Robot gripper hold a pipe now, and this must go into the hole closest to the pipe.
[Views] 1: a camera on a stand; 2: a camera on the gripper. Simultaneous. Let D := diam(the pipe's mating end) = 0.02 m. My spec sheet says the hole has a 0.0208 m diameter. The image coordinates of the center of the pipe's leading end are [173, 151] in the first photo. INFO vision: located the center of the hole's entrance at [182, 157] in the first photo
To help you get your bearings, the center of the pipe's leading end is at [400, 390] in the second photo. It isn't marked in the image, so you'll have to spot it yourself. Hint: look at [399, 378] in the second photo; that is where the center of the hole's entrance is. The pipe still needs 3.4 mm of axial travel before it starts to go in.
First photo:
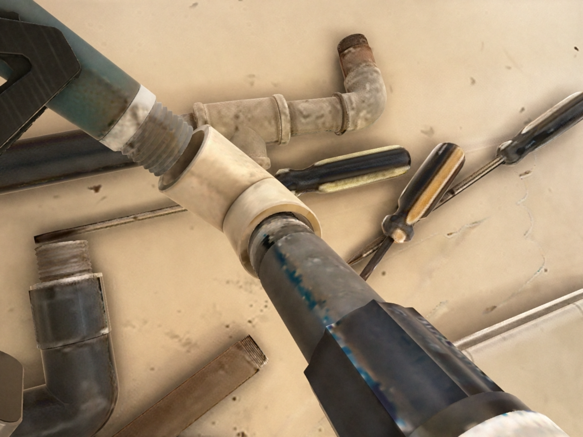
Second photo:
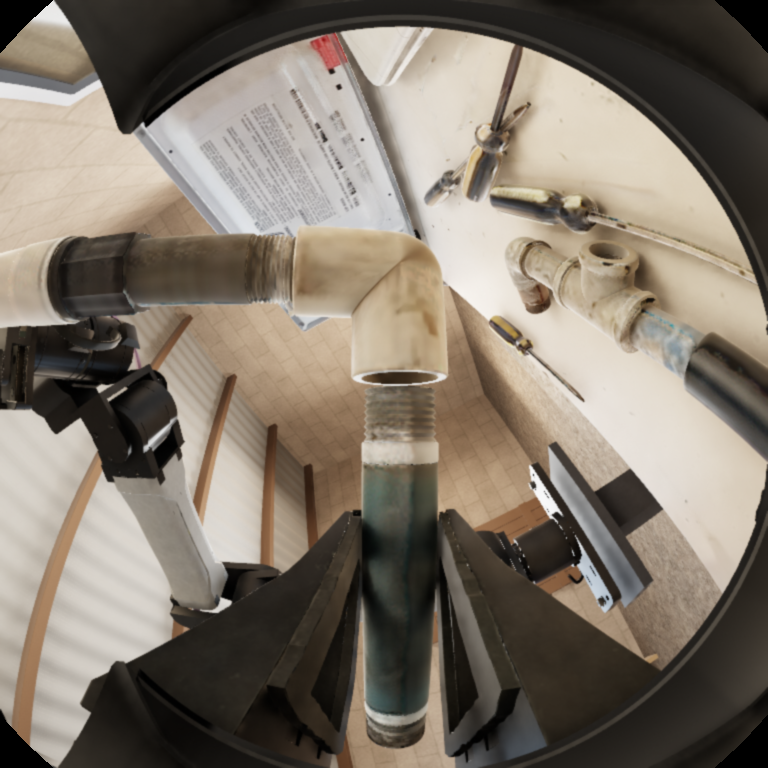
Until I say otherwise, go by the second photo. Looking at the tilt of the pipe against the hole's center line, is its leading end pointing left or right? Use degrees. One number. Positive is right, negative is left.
+1
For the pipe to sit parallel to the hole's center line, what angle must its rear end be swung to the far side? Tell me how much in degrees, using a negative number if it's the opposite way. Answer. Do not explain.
0
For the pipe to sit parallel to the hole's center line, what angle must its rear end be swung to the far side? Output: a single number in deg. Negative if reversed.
0
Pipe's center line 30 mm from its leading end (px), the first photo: [87, 89]
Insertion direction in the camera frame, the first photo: [0.68, 0.52, 0.52]
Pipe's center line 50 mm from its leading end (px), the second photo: [399, 564]
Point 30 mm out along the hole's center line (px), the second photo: [401, 485]
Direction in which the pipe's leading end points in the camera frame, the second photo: [0.00, -0.99, 0.15]
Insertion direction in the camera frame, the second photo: [-0.01, -0.99, 0.15]
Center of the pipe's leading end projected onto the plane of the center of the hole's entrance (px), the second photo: [399, 378]
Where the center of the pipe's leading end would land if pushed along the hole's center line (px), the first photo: [182, 157]
